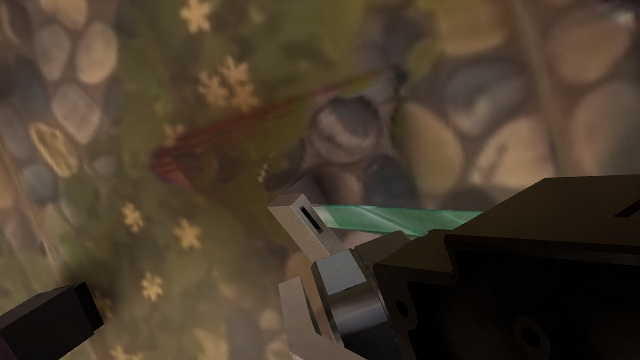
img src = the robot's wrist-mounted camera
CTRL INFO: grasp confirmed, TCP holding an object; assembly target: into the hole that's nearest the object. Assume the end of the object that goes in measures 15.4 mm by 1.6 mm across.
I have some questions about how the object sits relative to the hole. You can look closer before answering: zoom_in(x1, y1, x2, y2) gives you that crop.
zoom_in(270, 160, 380, 270)
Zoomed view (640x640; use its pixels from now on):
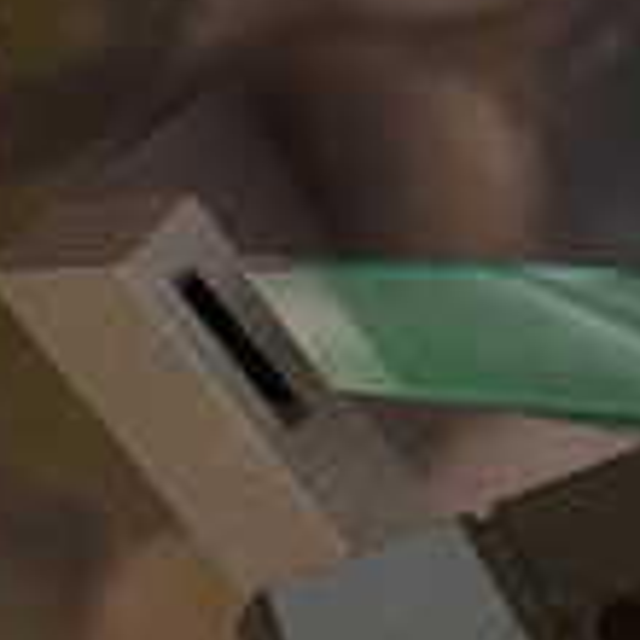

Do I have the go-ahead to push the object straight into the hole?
Not yet. Tilt the object's tail end 3° up in the image and 6° farther from the camera, pivoting on its leading end. Move the object 2.2 mm down in the image and 3.6 mm closer to the camera. Then guide it straight in.
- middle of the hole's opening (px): (241, 348)
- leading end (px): (291, 323)
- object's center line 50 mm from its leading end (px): (536, 349)
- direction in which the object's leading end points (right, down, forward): [-0.39, 0.00, 0.92]
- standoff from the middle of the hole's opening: 3.0 mm
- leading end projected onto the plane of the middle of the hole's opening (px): (275, 324)
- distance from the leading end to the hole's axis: 4.2 mm
